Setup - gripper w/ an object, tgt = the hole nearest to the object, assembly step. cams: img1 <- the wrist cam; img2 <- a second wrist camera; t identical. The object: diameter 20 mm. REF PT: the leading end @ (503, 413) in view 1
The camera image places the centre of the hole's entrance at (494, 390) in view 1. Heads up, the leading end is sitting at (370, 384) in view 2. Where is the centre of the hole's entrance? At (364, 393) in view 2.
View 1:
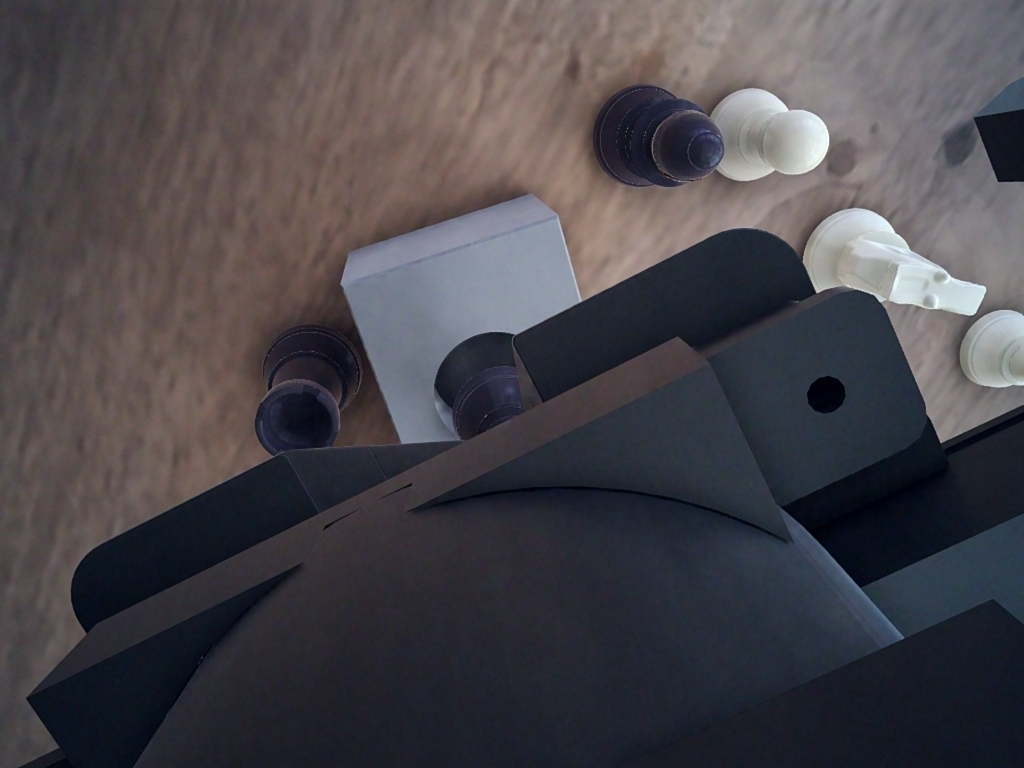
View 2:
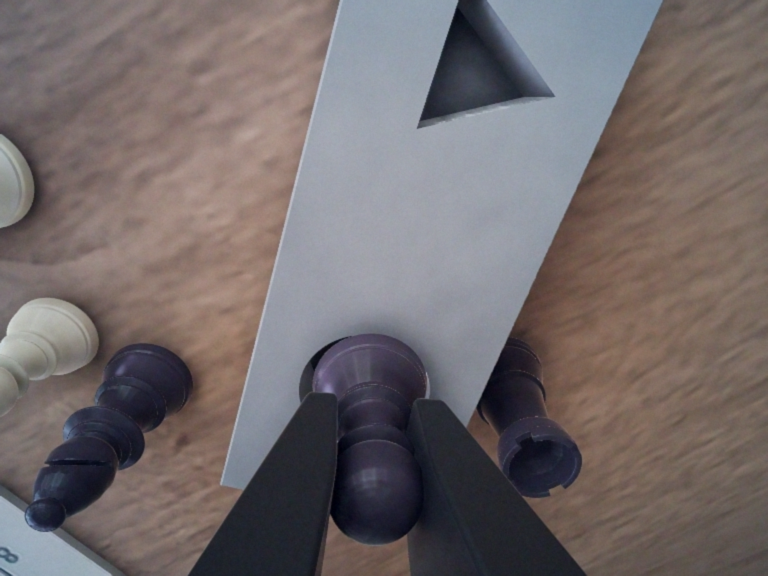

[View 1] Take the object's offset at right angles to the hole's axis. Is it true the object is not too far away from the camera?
No

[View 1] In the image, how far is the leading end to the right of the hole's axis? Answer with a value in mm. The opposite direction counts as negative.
0.1

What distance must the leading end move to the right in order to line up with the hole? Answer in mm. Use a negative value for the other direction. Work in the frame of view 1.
-0.1

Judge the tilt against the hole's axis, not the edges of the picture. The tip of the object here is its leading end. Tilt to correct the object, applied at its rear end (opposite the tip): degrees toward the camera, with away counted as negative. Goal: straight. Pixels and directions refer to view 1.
3°

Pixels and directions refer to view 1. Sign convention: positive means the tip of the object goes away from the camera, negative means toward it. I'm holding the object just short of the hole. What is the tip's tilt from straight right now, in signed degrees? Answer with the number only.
-3
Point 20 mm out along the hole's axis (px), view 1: (506, 427)
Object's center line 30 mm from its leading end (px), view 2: (377, 517)
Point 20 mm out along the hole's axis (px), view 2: (363, 471)
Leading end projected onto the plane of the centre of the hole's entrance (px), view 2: (370, 375)
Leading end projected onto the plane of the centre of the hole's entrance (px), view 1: (501, 407)

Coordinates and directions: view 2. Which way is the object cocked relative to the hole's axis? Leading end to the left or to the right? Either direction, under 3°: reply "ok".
ok

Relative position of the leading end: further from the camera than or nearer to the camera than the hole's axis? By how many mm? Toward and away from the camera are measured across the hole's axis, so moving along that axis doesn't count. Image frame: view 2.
Nearer, 3.8 mm

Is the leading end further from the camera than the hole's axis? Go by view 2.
No
